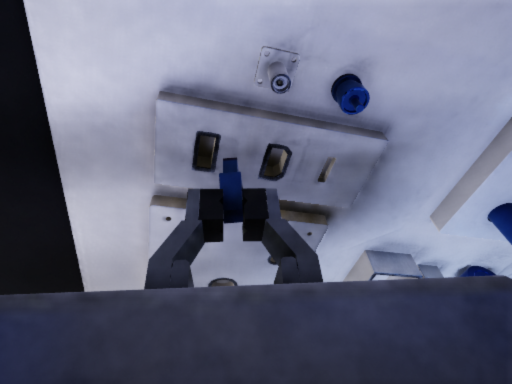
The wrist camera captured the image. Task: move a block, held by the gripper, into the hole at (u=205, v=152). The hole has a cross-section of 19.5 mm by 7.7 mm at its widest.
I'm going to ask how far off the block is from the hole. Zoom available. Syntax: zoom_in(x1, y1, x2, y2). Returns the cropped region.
zoom_in(190, 110, 320, 240)
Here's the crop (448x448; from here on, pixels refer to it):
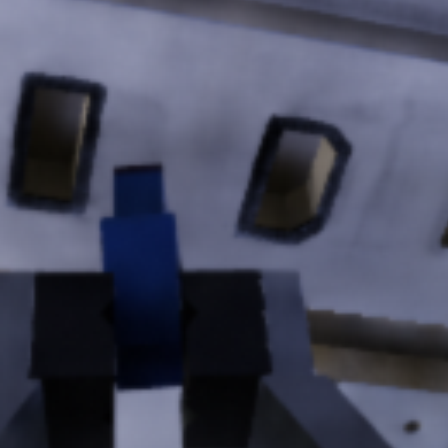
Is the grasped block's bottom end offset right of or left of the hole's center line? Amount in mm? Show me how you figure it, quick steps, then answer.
Leading end at (145, 212), hole at (54, 147)
Gap along the axis ≈ 13.4 mm
Pushed straight in, it lands at (143, 157)
Its miss has a component of 89.6 px right
Scale that way ≈ 6.82 px/mm
Offset = 89.6 / 6.82 = 13.1 mm
=> right, 13.1 mm
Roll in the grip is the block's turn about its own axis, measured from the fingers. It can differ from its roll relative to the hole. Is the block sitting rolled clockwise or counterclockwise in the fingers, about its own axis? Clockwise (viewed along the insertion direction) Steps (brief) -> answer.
Across its leading end, its midline runs from (121, 213) to (168, 210)
Square in the fingers, that would run from (121, 211) to (168, 212)
So it's rolled about 7° counterclockwise
=> counterclockwise
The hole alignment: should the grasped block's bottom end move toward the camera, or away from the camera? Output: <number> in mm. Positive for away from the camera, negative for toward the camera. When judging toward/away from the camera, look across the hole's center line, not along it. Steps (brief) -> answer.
Leading end at (145, 212), hole at (54, 147)
Gap along the axis ≈ 13.4 mm
Pushed straight in, it lands at (143, 157)
Its miss has a component of 5.7 px away from the camera
Scale that way ≈ 5.62 px/mm
Offset = 5.7 / 5.62 = 1.0 mm
=> -1.0
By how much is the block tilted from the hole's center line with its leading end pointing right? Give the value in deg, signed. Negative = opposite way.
-1
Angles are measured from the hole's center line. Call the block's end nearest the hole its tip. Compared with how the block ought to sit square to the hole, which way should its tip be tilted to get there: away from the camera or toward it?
Away from the camera
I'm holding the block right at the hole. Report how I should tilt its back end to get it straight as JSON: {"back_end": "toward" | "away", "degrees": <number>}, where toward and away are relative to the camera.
{"back_end": "toward", "degrees": 9}
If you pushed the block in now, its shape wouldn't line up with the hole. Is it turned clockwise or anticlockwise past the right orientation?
It's turned anticlockwise past it.
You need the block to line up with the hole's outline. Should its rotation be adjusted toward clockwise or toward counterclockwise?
It should be adjusted toward clockwise.
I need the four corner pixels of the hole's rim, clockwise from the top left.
(35, 86), (90, 94), (71, 203), (20, 196)
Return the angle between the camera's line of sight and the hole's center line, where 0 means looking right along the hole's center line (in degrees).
34°
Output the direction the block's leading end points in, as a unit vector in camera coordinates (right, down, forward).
[-0.06, -0.77, 0.63]
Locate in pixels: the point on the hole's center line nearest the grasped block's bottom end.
(49, 202)
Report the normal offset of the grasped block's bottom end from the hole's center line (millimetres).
13.2 mm
